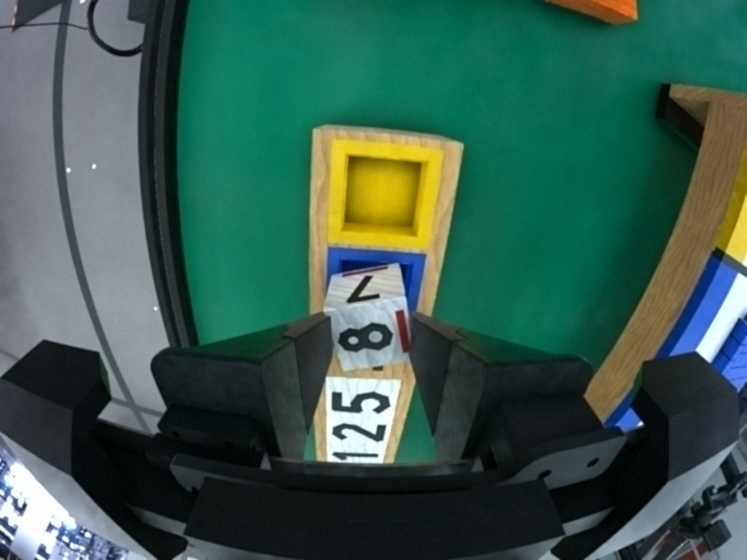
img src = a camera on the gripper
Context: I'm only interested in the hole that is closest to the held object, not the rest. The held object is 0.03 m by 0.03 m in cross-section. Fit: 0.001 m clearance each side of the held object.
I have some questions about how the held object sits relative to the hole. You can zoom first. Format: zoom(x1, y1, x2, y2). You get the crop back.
zoom(330, 230, 480, 380)
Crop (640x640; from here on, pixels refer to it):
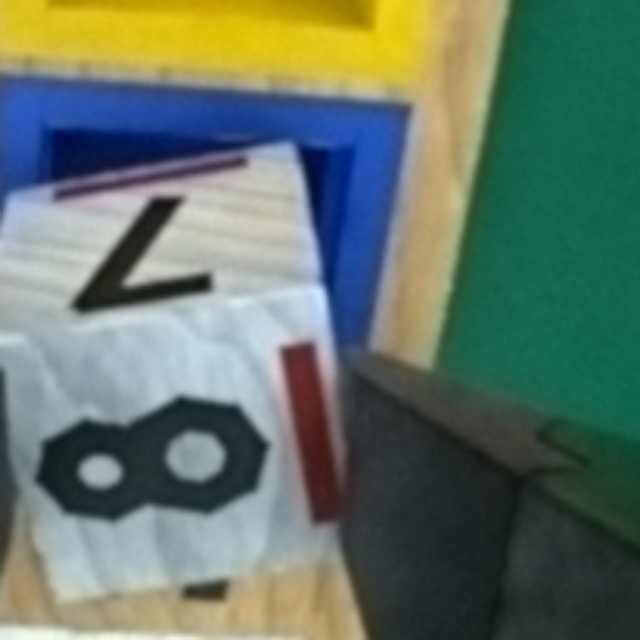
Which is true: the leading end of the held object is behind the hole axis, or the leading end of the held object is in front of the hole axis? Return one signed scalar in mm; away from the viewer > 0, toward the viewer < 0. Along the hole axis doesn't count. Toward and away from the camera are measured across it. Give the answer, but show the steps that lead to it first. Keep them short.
Leading end at (178, 291), hole at (185, 269)
Gap along the axis ≈ 4.8 mm
Pushed straight in, it lands at (177, 268)
Its miss has a component of 1.7 px toward the viewer
Scale that way ≈ 7.78 px/mm
Offset = 1.7 / 7.78 = 0.2 mm
Final answer: -0.2
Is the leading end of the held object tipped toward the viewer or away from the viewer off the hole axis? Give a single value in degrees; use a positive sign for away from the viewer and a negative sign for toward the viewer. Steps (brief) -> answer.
Leading end at (178, 291)
30 mm back along its center line: (179, 459)
If it were straight, that would be at (186, 471)
The difference has a component of 11.9 px toward the viewer
At about 8.67 px/mm, that's 11.9 / 8.67 = 1.4 mm
Its tail end leans asin(1.4 / 30) = 3° that way, so its leading end points away from the viewer
Final answer: 3
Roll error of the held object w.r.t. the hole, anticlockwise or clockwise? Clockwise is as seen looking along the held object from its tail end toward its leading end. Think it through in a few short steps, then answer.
Across its leading end, its midline runs from (42, 314) to (317, 267)
Matched to the hole, that would run from (38, 281) to (317, 301)
So it's rolled about 16° anticlockwise
Final answer: anticlockwise
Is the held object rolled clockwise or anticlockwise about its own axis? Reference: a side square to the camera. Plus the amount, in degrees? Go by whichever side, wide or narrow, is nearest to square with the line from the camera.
11° anticlockwise
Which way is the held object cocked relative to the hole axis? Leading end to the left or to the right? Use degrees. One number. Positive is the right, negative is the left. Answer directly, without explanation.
1
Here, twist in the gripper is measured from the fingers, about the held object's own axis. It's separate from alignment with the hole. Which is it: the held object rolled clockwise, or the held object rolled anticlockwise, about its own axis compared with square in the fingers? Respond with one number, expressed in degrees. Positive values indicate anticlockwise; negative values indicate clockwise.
12
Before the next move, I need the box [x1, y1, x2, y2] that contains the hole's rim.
[33, 127, 350, 394]
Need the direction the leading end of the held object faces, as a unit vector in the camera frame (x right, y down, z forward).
[-0.01, -0.45, 0.89]
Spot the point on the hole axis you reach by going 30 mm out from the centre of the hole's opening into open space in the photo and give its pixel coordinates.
(194, 439)
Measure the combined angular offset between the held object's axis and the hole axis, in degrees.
3
